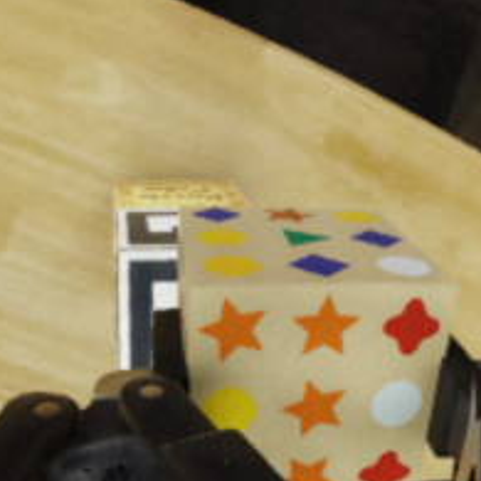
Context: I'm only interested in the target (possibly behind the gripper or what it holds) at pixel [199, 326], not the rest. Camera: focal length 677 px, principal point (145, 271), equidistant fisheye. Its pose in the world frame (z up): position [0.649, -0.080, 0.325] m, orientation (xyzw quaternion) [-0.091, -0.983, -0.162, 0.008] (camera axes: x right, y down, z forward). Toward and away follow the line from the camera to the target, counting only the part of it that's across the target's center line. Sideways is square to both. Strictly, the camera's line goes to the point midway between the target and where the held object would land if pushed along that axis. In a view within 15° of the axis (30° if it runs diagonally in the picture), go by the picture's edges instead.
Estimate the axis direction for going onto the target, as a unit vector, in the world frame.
[0.00, 0.00, -1.00]
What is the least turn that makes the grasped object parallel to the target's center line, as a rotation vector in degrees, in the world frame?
[1, -4, 0]
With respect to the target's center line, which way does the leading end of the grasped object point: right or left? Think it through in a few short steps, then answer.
Leading end at (275, 303)
50 mm back along its center line: (309, 391)
If it were straight, that would be at (325, 384)
The difference has a component of 16.9 px left
At about 4.5 px/mm, that's 16.9 / 4.5 = 3.8 mm
Its rear end leans asin(3.8 / 50) = 4° that way, so its leading end points right
Final answer: right
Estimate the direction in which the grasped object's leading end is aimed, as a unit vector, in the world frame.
[-0.07, -0.02, -1.00]
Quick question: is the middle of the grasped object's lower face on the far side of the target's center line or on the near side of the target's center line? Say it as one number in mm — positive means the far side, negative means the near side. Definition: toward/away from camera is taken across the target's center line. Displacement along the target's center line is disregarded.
-11.3
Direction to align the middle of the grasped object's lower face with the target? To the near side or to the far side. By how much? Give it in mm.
far side, 11.3 mm
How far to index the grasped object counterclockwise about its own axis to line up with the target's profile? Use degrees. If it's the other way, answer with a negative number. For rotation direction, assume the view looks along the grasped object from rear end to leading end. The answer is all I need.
0
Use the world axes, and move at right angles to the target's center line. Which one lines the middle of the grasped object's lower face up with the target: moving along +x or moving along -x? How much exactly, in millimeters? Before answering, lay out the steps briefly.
Move right ≈ -24.5 mm, along [-0.97, -0.25, 0.00]
Move to the far side ≈ 11.3 mm, along [-0.25, 0.97, 0.00]
x: -24.5 × -0.97 + 11.3 × -0.25 = 20.9 mm
Final answer: +x, 20.9 mm
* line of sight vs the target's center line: 24°
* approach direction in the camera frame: [-0.05, -0.32, 0.95]
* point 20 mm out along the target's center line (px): (207, 351)
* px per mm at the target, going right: 3.0
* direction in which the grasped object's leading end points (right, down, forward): [0.02, -0.35, 0.94]
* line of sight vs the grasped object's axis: 25°
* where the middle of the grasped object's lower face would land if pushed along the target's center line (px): (253, 268)
